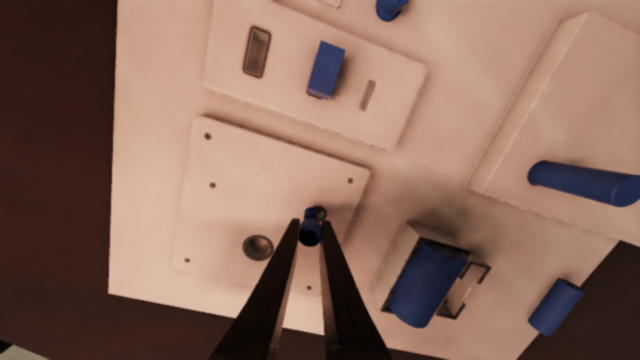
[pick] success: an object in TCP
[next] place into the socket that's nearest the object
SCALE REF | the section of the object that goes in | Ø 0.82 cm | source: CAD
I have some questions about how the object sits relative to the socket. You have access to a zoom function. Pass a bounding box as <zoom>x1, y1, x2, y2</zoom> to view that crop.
<zoom>260, 180, 360, 280</zoom>
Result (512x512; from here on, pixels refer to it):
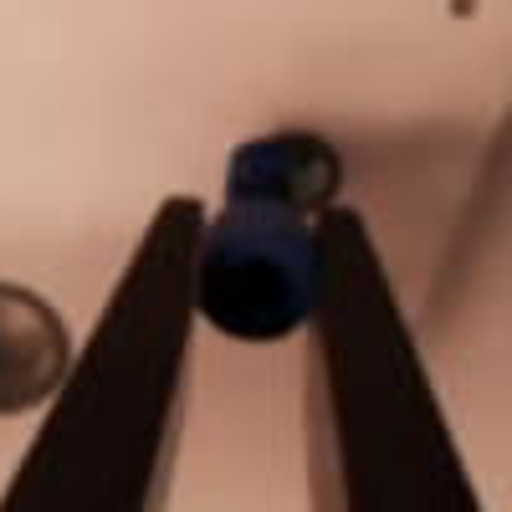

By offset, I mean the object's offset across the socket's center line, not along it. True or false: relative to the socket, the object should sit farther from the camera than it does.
True

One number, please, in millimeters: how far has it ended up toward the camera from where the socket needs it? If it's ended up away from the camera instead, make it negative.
+2.6 mm

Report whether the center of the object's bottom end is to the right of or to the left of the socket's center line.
Left

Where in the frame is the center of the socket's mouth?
[294, 175]

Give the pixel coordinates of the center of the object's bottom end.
[258, 167]

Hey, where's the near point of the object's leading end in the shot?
[257, 138]

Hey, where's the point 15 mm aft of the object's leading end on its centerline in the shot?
[258, 227]

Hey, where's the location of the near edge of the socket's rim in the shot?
[293, 144]

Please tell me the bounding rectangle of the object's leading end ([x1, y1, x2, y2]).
[227, 138, 290, 196]

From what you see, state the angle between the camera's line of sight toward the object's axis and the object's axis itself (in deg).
26.4

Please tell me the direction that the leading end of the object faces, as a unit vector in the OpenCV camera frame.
[-0.04, -0.29, 0.96]

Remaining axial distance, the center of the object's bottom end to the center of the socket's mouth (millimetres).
2.7 mm

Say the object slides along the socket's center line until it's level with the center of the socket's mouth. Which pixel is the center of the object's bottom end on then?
[258, 158]

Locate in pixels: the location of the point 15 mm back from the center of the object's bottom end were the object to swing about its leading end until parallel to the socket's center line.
[258, 227]
